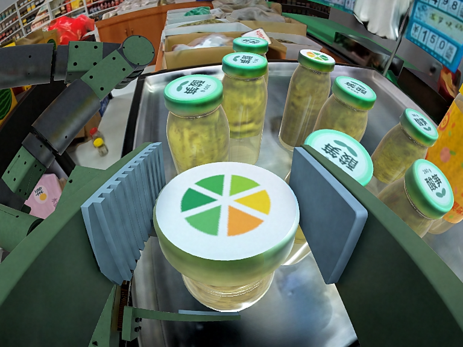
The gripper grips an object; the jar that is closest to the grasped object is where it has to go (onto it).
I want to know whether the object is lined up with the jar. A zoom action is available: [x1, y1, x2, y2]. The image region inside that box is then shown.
[110, 107, 350, 347]
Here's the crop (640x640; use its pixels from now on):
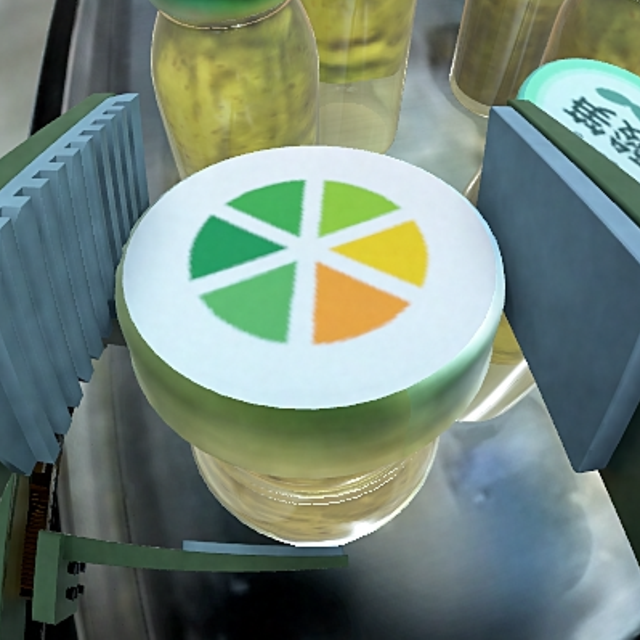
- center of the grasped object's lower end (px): (310, 312)
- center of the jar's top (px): (311, 355)
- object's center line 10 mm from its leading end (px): (309, 262)
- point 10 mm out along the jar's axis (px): (311, 333)
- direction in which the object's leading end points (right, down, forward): [0.00, 0.82, 0.58]
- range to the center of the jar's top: 9.5 cm
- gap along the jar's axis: 15.7 mm
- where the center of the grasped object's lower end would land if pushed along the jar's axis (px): (311, 350)
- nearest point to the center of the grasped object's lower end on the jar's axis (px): (310, 318)
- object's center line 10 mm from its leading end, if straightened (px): (309, 280)
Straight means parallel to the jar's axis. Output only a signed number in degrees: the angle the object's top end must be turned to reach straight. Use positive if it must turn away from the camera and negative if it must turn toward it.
-16.5
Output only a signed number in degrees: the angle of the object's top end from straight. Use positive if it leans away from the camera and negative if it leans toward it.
16.5
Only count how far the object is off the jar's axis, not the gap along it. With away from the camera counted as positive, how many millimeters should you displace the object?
-0.9 mm
